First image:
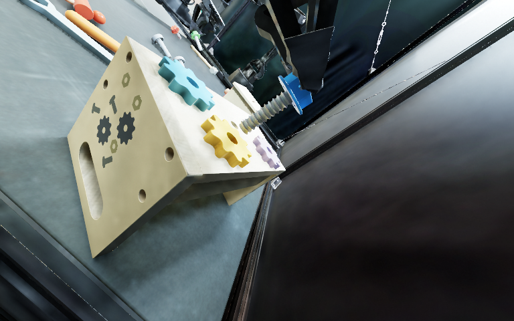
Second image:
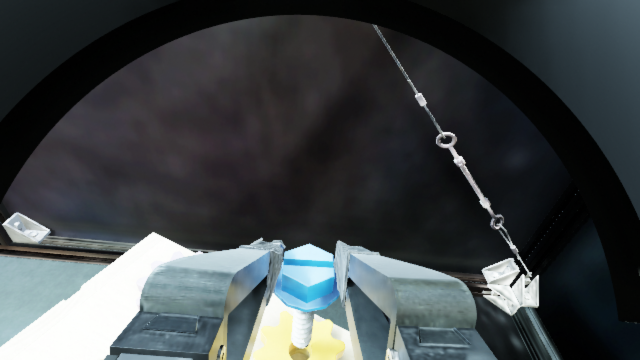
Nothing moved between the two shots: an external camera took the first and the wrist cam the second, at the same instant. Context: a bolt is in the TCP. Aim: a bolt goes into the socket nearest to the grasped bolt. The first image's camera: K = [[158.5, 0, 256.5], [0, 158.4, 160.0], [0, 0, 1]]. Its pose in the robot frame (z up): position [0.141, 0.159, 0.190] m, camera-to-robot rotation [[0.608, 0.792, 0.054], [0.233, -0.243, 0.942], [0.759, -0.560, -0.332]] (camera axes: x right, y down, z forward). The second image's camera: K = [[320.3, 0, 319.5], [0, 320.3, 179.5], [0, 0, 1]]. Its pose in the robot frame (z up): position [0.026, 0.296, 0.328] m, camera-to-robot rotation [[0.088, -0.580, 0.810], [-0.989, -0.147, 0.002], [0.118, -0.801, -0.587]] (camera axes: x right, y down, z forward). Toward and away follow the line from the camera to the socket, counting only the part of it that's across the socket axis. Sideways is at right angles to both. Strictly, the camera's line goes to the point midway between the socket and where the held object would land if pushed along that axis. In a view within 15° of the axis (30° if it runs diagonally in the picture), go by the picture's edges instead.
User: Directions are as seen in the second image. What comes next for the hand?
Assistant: Tilt the bolt's rear end 2 degrees right and 5 degrees towards the camera, pivoting on its leading end. Then guide it straight in.
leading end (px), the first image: (242, 129)
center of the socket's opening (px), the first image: (232, 138)
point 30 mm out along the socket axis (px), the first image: (257, 116)
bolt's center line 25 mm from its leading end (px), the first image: (266, 113)
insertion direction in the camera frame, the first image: [-0.76, 0.56, 0.33]
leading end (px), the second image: (301, 338)
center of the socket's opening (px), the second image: (300, 350)
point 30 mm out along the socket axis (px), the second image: (305, 322)
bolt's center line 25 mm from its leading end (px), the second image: (304, 310)
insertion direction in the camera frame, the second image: [-0.12, 0.80, 0.59]
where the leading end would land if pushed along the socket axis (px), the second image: (299, 349)
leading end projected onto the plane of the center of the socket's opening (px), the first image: (232, 138)
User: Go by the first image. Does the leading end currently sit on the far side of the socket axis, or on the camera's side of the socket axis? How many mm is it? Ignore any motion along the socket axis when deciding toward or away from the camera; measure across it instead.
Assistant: 0.4 mm to the far side
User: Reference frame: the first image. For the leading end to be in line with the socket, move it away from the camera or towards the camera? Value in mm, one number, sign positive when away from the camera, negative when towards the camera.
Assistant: -0.4
